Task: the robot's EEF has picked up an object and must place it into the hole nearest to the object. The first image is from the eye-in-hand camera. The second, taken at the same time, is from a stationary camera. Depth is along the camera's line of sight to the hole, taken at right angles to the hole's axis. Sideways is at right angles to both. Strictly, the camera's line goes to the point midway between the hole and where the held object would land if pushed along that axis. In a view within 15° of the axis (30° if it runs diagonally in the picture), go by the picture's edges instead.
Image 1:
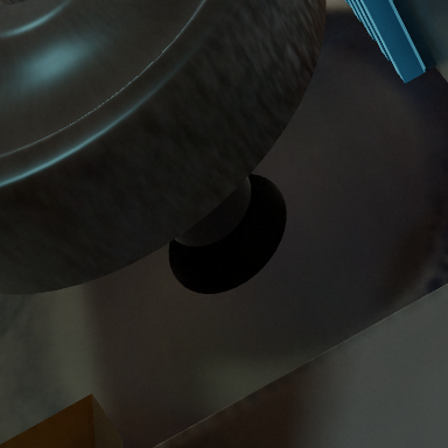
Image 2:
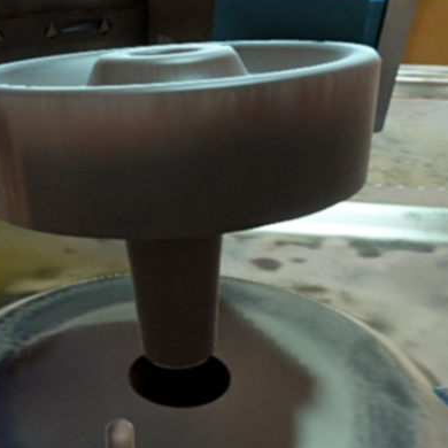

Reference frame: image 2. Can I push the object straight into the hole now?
No. Swing the object's tail end 4.4° right and 2.9° toward the camera, pivoting on its leading end. Then guide it straight in.
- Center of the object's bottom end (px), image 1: (210, 205)
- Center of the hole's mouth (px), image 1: (226, 230)
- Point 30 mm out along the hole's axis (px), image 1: (130, 112)
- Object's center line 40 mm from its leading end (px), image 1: (84, 41)
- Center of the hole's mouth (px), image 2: (179, 375)
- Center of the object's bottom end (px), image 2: (179, 350)
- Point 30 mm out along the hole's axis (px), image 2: (185, 239)
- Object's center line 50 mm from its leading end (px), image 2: (166, 77)
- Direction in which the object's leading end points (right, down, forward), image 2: [0.06, 0.86, 0.51]
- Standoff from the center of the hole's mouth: 6.3 mm
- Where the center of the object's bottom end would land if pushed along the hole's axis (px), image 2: (177, 376)
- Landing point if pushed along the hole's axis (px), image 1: (228, 228)
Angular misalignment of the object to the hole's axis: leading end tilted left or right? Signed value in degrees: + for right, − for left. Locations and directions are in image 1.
-1.1
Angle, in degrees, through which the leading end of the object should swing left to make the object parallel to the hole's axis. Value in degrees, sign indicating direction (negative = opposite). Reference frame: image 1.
-1.1
